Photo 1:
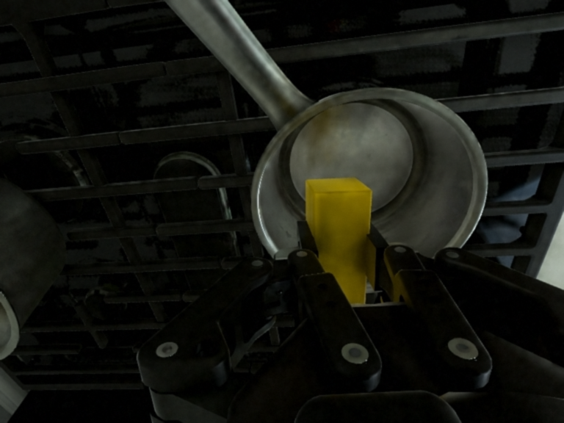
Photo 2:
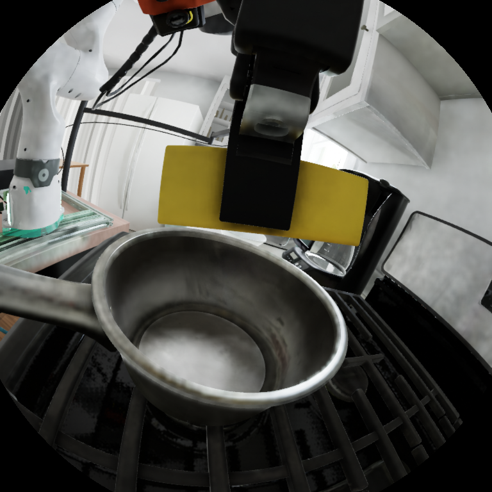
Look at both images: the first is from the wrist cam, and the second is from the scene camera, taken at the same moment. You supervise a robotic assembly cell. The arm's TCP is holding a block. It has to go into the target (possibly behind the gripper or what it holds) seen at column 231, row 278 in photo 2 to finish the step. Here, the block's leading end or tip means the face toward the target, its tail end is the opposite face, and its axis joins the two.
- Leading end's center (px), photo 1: [329, 243]
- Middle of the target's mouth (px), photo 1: [363, 208]
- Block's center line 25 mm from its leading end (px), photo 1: [339, 264]
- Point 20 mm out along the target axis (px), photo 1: [369, 224]
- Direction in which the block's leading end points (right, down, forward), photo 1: [-0.06, -0.31, 0.95]
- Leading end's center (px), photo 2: [262, 230]
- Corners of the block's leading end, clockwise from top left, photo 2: [156, 224], [177, 217], [329, 235], [359, 247]
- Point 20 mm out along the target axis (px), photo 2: [242, 249]
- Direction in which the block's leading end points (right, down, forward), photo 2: [-0.12, 0.97, 0.21]
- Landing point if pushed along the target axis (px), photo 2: [231, 305]
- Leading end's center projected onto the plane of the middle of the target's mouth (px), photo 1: [325, 208]
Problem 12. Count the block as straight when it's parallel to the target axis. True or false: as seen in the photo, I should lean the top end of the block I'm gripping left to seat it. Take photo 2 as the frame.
False
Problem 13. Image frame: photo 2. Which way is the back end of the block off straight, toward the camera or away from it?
Away from the camera, by 5.0°.
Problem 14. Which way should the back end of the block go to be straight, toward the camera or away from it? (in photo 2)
Toward the camera, by 5.0°.
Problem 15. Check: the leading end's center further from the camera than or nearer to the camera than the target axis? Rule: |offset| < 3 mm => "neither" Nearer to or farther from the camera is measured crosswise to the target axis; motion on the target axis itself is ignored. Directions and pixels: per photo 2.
Nearer
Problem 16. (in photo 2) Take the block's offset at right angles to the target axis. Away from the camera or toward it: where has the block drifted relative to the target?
Toward it
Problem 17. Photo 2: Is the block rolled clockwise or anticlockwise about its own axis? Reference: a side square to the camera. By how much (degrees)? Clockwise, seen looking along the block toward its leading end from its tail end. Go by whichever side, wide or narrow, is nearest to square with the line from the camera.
Anticlockwise, 10.0°
